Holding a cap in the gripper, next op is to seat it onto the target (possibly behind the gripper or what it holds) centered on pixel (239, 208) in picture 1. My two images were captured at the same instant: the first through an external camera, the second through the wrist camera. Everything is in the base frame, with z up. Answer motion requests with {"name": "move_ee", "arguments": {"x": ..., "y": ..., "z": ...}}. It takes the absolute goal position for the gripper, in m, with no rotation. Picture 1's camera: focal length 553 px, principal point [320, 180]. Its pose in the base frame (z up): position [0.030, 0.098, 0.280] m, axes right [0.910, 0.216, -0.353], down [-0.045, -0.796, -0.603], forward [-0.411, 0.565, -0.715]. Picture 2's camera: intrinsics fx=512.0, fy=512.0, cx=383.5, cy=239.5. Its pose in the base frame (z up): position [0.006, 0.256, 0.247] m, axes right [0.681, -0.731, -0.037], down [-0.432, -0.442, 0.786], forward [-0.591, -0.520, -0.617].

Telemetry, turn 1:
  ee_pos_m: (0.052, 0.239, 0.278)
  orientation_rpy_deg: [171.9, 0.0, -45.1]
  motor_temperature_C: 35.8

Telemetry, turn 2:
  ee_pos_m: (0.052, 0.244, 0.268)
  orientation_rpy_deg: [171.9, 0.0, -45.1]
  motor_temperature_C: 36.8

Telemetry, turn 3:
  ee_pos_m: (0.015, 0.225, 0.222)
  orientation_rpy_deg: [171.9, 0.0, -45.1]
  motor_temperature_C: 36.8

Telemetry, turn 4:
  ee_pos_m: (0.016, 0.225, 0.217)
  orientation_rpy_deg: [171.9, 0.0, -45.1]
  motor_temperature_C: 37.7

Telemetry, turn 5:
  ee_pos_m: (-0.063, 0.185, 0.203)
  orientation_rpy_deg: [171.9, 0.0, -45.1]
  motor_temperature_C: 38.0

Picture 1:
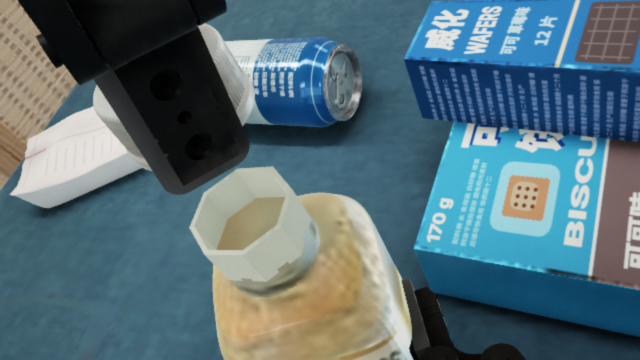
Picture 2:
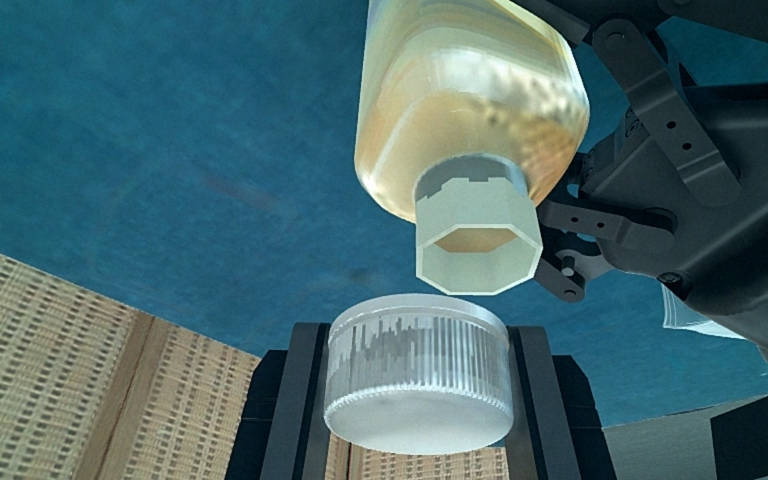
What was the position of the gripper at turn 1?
(0.052, 0.239, 0.278)
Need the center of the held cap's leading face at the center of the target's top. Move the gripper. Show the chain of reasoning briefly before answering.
Now at (-0.063, 0.185, 0.203)
Move by (0.007, -0.013, -0.023)
x: -0.063 + 0.007 = -0.056
y: 0.185 - 0.013 = 0.172
z: 0.203 - 0.023 = 0.180
Final answer: {"name": "move_ee", "arguments": {"x": -0.056, "y": 0.172, "z": 0.180}}
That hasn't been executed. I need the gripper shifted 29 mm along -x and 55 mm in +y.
{"name": "move_ee", "arguments": {"x": -0.092, "y": 0.240, "z": 0.203}}
